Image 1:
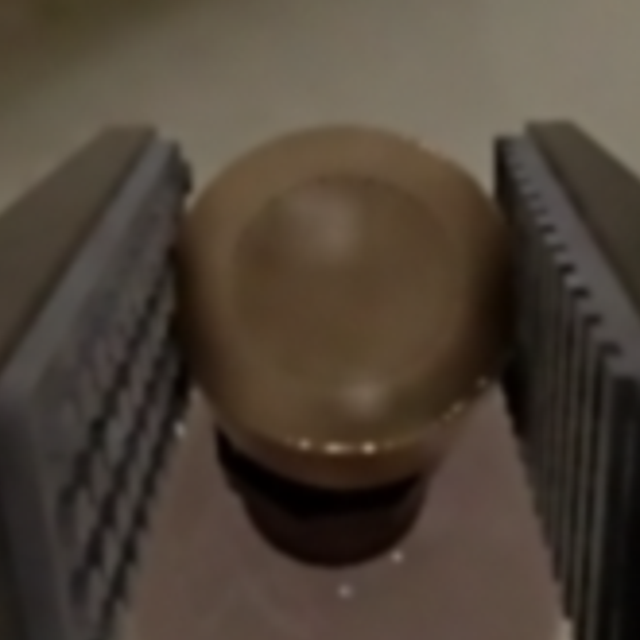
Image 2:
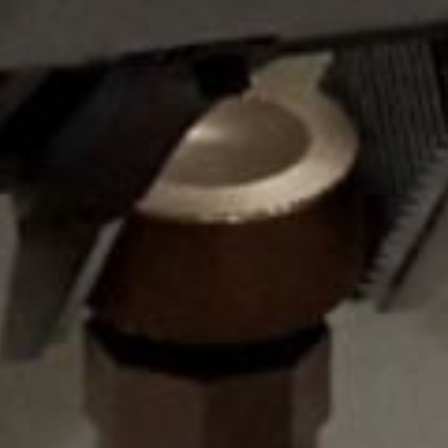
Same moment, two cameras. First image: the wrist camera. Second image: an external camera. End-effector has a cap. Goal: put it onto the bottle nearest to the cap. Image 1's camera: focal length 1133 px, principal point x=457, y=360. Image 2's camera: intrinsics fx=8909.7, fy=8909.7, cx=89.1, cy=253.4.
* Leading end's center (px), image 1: x=349, y=337
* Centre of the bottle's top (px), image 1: x=331, y=398
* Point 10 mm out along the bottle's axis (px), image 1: x=330, y=360
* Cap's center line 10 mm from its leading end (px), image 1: x=347, y=298
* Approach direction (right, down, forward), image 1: [-0.09, 0.36, 0.93]
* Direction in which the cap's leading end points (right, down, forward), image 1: [-0.07, 0.31, 0.95]
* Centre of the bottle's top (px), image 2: x=207, y=325
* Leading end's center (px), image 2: x=213, y=270
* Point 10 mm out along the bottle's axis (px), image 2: x=207, y=233
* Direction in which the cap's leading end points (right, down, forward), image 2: [0.01, 0.86, 0.50]
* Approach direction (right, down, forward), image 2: [0.00, 0.89, 0.45]
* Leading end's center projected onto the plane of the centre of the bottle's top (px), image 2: x=213, y=300
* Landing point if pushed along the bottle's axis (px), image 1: x=349, y=350

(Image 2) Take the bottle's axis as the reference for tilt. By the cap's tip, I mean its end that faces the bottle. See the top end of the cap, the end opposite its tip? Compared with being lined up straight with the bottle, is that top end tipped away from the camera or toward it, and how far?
Toward the camera, 3 degrees.

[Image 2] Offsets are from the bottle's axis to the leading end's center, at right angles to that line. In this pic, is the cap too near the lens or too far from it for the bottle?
Too far

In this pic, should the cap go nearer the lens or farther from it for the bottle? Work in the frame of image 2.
Nearer

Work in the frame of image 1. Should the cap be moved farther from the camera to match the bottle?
No

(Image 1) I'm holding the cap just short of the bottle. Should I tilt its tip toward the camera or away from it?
Toward the camera.

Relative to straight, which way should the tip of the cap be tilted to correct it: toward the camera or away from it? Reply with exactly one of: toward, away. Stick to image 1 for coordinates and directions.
toward
